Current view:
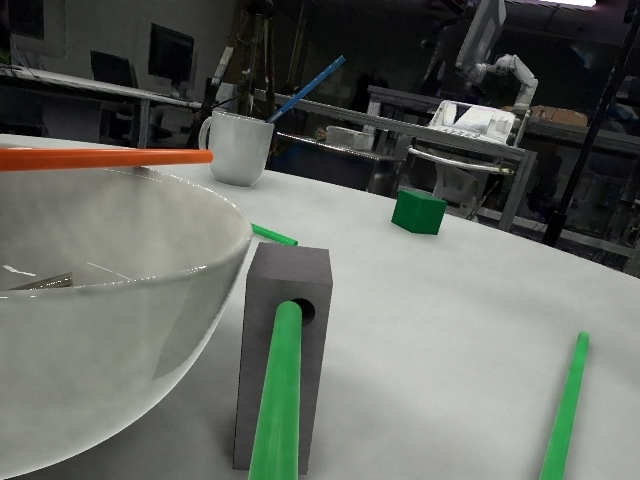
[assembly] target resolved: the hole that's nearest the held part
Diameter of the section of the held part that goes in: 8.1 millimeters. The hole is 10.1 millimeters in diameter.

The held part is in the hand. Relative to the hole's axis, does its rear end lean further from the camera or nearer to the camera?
nearer
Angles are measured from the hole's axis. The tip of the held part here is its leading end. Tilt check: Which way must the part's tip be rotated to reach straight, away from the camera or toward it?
The tip must be rotated 3° toward the camera.
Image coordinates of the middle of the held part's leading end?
(289, 312)
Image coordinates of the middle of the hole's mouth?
(299, 312)
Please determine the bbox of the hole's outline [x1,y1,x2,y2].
[283, 298, 315, 327]
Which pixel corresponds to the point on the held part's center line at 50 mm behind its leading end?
(279, 414)
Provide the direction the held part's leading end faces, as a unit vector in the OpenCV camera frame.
[-0.03, -0.25, 0.97]
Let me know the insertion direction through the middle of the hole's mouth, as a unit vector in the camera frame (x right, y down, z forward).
[-0.02, -0.29, 0.96]
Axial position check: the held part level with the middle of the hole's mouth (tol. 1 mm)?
yes
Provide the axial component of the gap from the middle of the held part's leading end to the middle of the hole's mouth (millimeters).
0.5 mm
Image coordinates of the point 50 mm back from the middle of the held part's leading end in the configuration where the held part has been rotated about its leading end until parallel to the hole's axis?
(277, 424)
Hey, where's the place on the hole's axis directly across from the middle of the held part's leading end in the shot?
(299, 313)
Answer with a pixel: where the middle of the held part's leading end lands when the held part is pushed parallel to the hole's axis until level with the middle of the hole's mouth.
(289, 312)
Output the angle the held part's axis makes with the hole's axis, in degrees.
3 deg
